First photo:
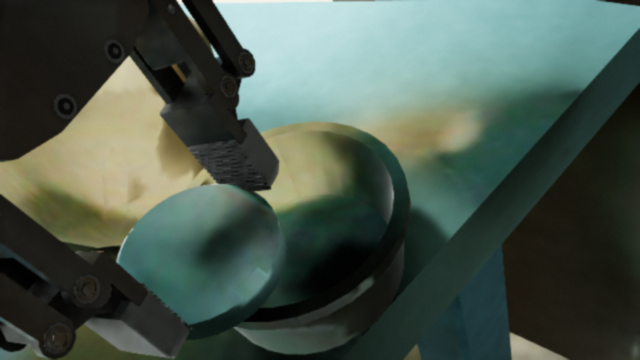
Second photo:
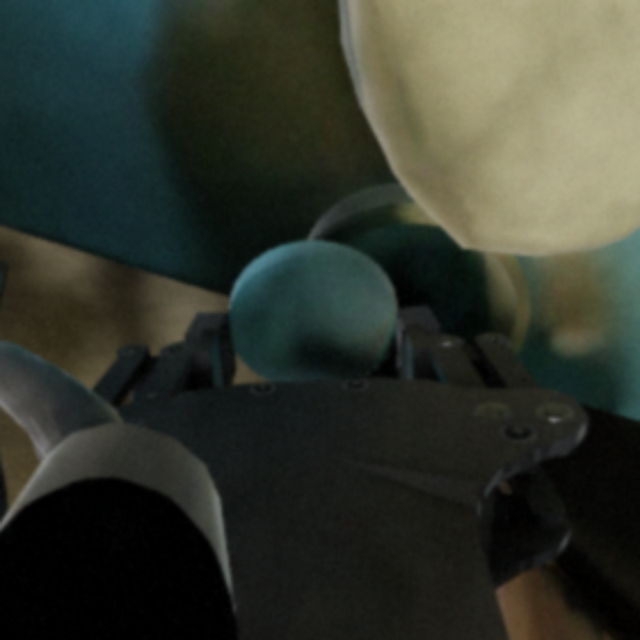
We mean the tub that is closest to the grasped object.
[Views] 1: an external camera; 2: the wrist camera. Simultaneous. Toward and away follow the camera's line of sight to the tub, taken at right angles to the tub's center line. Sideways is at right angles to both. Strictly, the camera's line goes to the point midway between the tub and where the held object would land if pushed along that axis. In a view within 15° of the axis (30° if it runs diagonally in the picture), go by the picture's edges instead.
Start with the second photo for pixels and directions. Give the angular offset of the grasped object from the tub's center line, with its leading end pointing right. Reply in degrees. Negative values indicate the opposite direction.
-1

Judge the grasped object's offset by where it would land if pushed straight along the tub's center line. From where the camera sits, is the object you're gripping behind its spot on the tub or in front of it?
In front

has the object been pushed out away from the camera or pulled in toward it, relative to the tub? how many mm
pulled in toward the camera, 11.4 mm
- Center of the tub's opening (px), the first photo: (282, 209)
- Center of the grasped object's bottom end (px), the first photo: (208, 268)
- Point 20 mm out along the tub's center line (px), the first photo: (259, 162)
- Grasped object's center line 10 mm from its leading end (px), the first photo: (194, 246)
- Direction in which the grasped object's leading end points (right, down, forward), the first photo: [0.21, 0.66, 0.72]
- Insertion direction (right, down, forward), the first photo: [0.26, 0.66, 0.71]
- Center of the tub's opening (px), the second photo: (405, 325)
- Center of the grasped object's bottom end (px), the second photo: (313, 307)
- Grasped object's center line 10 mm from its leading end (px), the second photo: (313, 331)
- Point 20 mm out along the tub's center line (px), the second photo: (412, 371)
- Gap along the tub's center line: 4.1 mm
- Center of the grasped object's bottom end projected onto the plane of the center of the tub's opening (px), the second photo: (313, 298)
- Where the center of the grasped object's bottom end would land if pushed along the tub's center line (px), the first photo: (214, 276)
